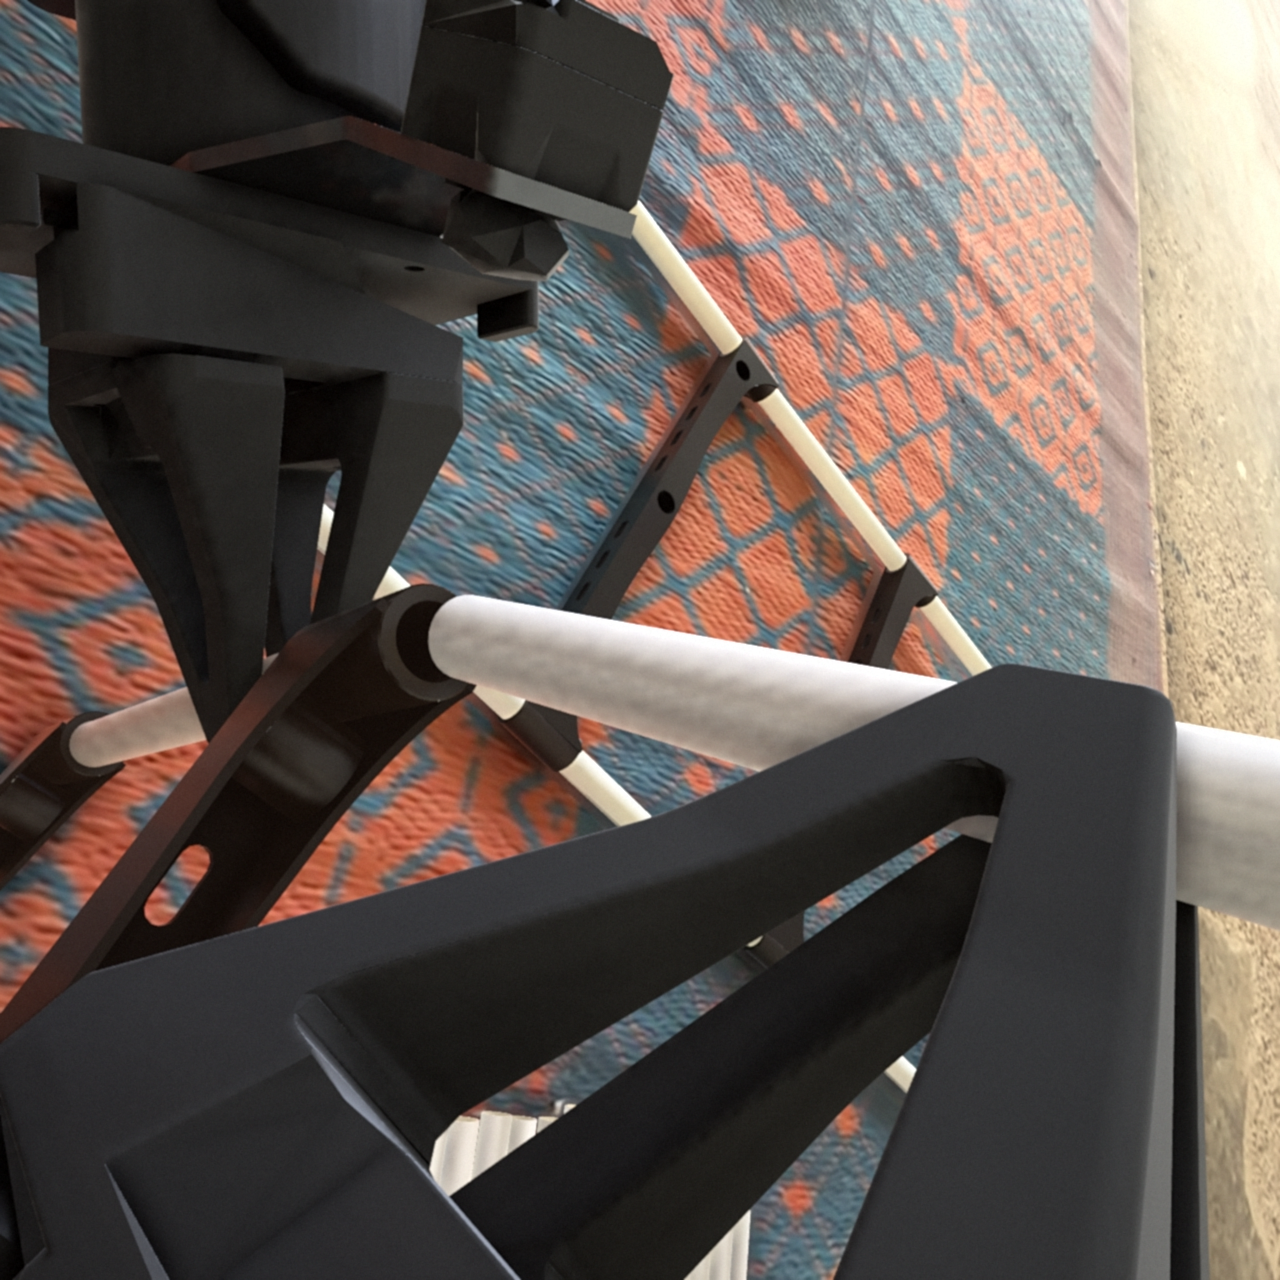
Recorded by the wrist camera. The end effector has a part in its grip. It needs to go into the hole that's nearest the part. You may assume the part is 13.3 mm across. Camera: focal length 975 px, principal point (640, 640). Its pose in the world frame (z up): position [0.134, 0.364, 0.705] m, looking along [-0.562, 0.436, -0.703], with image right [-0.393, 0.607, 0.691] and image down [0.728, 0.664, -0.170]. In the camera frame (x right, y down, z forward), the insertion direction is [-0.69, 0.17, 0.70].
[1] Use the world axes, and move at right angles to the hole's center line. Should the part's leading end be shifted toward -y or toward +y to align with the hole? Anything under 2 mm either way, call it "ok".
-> ok
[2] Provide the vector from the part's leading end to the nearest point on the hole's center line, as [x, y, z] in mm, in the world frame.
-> [0.6, -1.5, 0.0]
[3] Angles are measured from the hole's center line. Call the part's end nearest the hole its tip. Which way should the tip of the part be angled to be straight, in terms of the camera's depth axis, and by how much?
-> Toward the camera, 7°
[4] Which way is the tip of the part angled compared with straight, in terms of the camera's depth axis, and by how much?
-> Away from the camera, 7°
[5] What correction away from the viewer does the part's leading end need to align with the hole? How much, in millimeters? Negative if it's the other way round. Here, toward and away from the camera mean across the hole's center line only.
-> -1
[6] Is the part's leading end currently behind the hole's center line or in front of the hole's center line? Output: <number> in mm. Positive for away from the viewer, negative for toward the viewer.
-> 1
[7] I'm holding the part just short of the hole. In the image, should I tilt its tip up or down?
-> Down
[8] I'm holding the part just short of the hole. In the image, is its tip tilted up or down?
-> Up
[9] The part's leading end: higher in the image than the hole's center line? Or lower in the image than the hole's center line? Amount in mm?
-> Lower, 1 mm
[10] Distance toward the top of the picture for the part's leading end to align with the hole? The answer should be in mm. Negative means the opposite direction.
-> 1
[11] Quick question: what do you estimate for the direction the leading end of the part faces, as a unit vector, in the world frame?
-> [-0.25, -0.16, -0.95]
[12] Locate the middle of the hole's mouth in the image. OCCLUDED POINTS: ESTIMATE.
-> (432, 641)
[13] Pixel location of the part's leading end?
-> (466, 637)
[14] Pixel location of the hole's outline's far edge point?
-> (465, 631)
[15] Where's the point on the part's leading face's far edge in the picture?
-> (501, 627)
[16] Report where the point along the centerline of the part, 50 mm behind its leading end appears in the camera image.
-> (685, 690)
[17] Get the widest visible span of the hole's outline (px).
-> 83 px
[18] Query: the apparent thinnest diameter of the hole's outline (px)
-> 70 px
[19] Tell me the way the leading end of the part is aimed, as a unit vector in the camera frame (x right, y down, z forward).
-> [-0.66, -0.13, 0.74]
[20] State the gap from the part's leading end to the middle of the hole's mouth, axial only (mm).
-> 7 mm
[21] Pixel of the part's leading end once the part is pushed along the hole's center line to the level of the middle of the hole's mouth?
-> (440, 644)
